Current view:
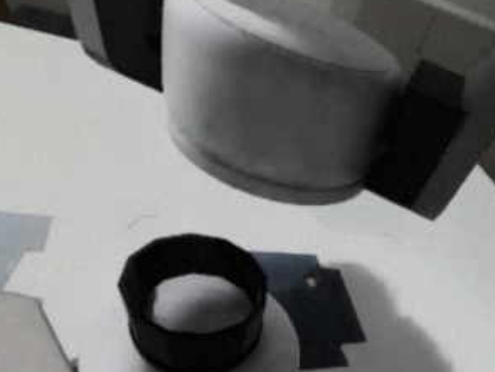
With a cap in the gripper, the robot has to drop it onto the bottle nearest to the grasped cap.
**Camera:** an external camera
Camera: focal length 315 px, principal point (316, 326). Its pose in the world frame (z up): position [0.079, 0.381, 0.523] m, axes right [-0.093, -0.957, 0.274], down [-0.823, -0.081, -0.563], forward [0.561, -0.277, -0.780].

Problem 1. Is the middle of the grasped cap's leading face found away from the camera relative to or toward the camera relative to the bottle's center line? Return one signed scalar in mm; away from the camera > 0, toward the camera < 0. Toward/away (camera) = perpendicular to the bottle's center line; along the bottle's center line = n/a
+11.0
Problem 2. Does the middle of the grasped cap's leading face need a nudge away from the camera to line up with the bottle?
no
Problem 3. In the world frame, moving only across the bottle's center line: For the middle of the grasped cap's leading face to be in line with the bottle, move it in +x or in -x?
-x
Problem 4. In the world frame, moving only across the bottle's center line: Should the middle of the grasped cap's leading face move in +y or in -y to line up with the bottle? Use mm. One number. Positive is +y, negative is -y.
+14.1
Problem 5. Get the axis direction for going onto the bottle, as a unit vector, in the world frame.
[0.00, 0.00, -1.00]
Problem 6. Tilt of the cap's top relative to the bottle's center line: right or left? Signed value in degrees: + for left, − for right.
-0.4
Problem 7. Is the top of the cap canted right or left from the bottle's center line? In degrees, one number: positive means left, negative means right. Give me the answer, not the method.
-0.4
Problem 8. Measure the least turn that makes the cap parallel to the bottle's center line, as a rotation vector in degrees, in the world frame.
[0, 0, 0]
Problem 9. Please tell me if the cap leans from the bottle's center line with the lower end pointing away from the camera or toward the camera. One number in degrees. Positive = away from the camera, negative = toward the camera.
-0.2
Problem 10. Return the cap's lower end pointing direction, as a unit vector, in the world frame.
[0.00, 0.01, -1.00]
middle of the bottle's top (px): (198, 280)
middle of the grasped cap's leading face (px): (276, 144)
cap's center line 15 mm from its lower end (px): (292, 52)
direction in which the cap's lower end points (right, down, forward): [-0.28, 0.57, 0.78]
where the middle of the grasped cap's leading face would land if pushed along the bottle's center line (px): (257, 257)
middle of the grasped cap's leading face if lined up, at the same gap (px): (195, 157)
